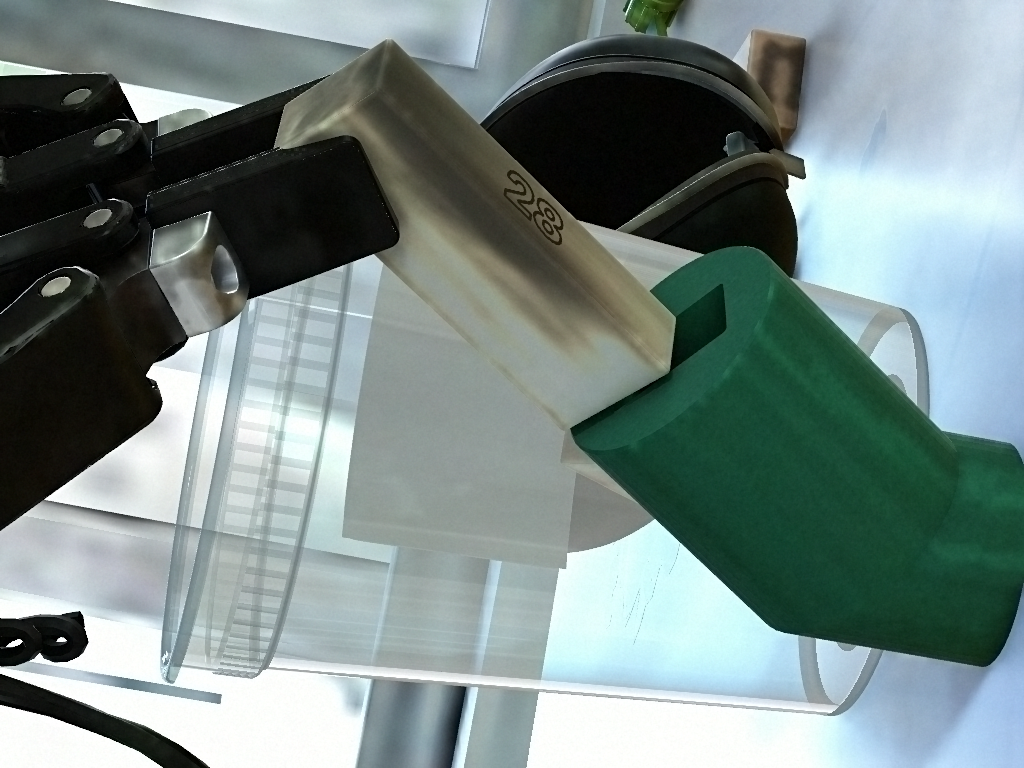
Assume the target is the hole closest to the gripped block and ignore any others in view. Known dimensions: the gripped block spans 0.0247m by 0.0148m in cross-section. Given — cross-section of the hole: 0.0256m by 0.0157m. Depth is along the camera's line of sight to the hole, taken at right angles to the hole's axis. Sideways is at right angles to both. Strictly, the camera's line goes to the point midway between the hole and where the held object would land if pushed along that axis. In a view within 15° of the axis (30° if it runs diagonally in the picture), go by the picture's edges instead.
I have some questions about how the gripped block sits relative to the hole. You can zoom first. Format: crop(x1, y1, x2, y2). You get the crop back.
crop(150, 0, 770, 620)
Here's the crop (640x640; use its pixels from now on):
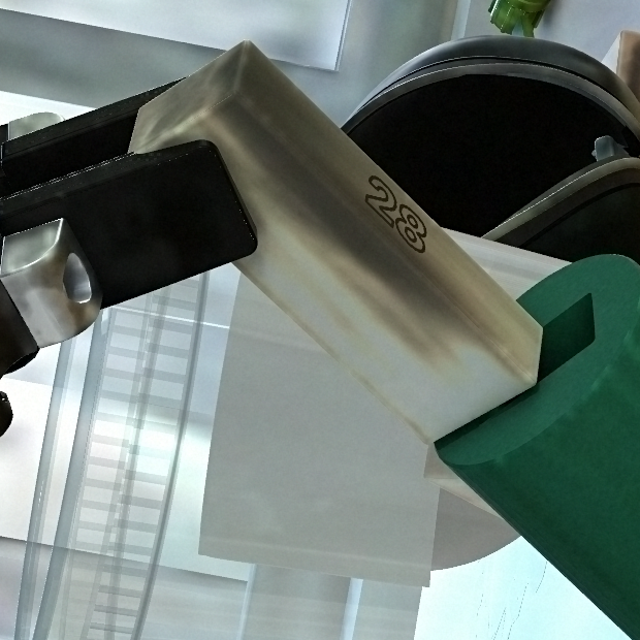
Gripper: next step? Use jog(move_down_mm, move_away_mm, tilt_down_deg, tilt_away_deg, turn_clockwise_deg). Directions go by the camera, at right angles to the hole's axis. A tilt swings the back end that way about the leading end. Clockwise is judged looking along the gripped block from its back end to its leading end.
jog(-9.4, -2.0, 0, 3, -11)
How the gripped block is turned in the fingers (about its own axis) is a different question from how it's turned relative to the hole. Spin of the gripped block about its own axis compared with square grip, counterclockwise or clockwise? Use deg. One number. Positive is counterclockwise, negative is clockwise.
-12
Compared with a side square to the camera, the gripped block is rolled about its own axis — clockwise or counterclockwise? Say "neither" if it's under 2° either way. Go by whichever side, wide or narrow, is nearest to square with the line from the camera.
clockwise
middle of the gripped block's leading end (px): (485, 388)
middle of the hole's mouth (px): (535, 358)
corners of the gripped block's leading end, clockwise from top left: (434, 390), (545, 327), (538, 385), (426, 448)
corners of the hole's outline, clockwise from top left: (476, 375), (591, 290), (595, 340), (478, 426)
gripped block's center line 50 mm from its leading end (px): (289, 199)
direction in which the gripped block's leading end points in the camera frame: [0.65, 0.61, 0.45]
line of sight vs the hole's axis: 65°
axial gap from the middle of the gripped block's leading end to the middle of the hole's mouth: 2 mm
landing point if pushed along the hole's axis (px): (492, 394)
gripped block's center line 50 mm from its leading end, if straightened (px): (285, 195)
